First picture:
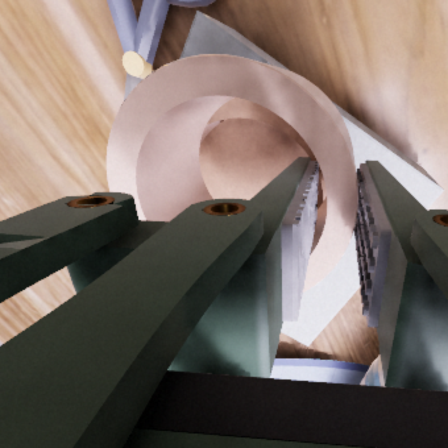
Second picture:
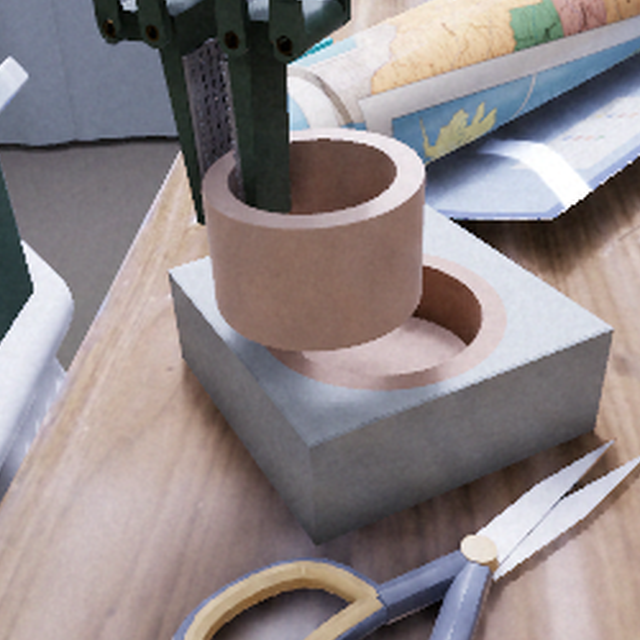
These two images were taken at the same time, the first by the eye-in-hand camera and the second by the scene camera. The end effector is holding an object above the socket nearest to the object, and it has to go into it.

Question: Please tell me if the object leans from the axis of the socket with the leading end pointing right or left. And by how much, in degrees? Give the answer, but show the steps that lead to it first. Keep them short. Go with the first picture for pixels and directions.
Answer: Leading end at (265, 168)
30 mm back along its center line: (248, 186)
If it were straight, that would be at (248, 186)
The difference has a component of 0.1 px left
At about 2.69 px/mm, that's 0.1 / 2.69 = 0.0 mm
Its rear end leans asin(0.0 / 30) = 0° that way
Answer: 0°
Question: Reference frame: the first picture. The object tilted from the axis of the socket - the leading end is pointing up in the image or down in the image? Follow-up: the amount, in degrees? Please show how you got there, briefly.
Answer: Leading end at (265, 168)
30 mm back along its center line: (248, 186)
If it were straight, that would be at (248, 186)
The difference has a component of 0.0 px down in the image
At about 2.72 px/mm, that's 0.0 / 2.72 = 0.0 mm
Its rear end leans asin(0.0 / 30) = 0° that way
Answer: 0°
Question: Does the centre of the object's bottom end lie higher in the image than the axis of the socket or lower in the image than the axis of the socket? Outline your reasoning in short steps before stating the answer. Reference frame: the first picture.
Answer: Leading end at (265, 168), socket at (247, 201)
Gap along the axis ≈ 19.6 mm
Pushed straight in, it lands at (273, 159)
Its miss has a component of 42.1 px up in the image
Scale that way ≈ 1.94 px/mm
Offset = 42.1 / 1.94 = 21.7 mm
Answer: Higher
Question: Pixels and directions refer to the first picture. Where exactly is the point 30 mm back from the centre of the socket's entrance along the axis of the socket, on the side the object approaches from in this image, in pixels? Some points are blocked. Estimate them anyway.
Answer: (230, 221)
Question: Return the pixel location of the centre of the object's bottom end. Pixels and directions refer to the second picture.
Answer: (316, 290)
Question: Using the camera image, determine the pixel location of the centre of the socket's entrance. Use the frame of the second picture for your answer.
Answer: (377, 312)
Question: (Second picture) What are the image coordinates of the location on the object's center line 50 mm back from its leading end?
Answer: (311, 173)
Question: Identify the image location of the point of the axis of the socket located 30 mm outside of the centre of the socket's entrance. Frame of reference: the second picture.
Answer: (377, 249)
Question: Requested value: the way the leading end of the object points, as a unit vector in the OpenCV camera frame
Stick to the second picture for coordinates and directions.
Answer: [0.13, 0.81, 0.58]
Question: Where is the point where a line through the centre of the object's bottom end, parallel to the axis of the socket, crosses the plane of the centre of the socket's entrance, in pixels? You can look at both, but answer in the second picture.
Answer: (318, 331)
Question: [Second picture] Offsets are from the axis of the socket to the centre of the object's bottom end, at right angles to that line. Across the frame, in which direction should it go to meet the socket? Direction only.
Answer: right
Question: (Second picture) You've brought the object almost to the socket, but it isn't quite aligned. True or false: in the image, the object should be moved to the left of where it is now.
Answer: False
